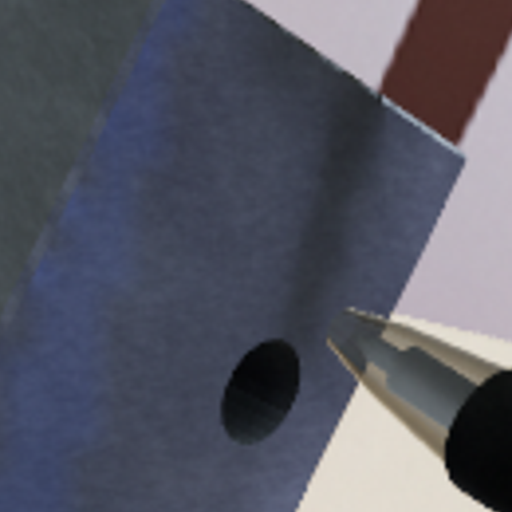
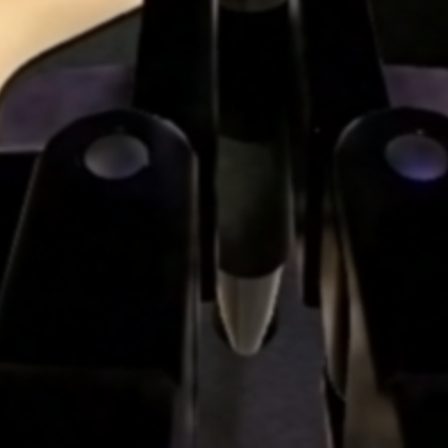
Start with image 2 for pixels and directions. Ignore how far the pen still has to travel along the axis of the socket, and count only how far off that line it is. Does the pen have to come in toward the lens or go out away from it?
out
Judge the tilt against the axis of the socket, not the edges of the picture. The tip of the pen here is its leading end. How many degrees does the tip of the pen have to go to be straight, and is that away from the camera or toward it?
8°, away from the camera
